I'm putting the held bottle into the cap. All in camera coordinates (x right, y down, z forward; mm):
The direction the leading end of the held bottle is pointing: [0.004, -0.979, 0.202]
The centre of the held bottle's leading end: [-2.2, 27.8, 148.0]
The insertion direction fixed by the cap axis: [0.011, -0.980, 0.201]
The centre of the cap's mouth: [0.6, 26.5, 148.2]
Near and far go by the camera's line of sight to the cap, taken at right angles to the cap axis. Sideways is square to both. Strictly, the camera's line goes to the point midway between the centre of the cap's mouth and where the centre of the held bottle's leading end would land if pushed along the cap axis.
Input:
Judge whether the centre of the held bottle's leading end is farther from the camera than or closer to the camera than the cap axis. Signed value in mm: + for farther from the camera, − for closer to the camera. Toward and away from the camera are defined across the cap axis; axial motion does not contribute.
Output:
+0.1
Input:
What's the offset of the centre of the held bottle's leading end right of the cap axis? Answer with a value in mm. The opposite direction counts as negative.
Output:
-2.7
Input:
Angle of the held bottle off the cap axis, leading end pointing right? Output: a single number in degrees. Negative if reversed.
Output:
0
